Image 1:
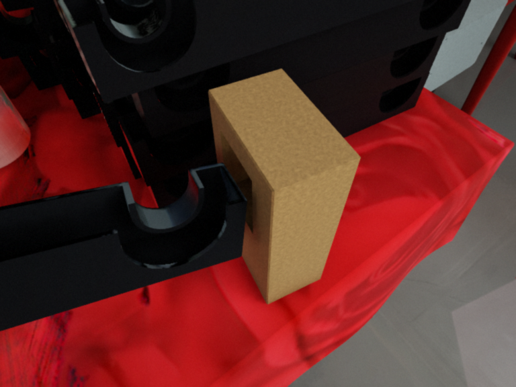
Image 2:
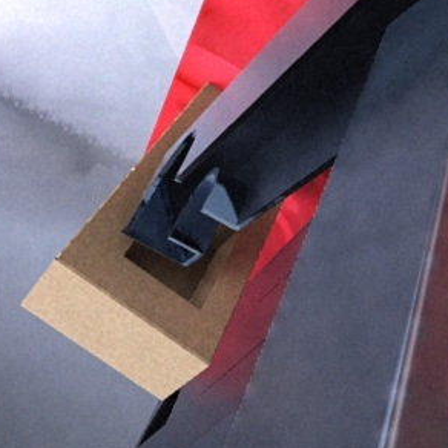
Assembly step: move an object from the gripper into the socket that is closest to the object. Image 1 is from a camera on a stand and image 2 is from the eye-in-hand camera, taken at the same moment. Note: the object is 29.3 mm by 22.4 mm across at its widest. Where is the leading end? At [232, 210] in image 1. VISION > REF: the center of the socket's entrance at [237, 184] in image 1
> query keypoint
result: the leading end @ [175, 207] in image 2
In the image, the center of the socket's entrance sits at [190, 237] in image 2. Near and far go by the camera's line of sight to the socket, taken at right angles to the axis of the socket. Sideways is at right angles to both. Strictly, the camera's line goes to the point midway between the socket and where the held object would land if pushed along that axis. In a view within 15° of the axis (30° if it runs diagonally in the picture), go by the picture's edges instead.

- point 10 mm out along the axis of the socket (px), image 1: [213, 192]
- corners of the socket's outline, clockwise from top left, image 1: [219, 129], [251, 181], [253, 234], [226, 186]
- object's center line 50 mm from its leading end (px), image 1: [91, 246]
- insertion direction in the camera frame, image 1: [0.90, -0.35, 0.26]
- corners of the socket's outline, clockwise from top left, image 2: [182, 174], [246, 222], [200, 310], [123, 255]
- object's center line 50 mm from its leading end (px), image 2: [249, 141]
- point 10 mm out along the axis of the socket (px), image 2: [205, 222]
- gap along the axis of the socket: 6.5 mm
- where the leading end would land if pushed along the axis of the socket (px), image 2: [166, 217]
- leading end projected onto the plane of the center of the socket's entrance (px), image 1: [248, 204]
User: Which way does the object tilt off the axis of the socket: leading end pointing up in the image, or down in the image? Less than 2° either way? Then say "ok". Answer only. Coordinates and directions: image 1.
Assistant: down
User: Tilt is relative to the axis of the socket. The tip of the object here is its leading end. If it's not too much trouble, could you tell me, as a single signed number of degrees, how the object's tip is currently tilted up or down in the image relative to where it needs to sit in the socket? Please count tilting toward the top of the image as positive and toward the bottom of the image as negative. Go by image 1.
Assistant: -7°
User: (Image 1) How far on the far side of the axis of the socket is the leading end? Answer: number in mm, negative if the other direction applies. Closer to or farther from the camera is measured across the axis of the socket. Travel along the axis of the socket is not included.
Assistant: -5.0
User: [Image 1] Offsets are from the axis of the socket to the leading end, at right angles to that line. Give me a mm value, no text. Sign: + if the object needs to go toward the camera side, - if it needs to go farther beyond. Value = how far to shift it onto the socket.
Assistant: -5.0
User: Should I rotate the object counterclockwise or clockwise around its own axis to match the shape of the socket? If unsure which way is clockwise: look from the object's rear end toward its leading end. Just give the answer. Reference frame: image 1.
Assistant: clockwise
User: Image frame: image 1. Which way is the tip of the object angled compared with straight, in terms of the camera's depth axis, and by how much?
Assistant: Away from the camera, 7°
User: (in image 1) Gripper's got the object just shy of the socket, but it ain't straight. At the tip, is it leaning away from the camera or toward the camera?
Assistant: Away
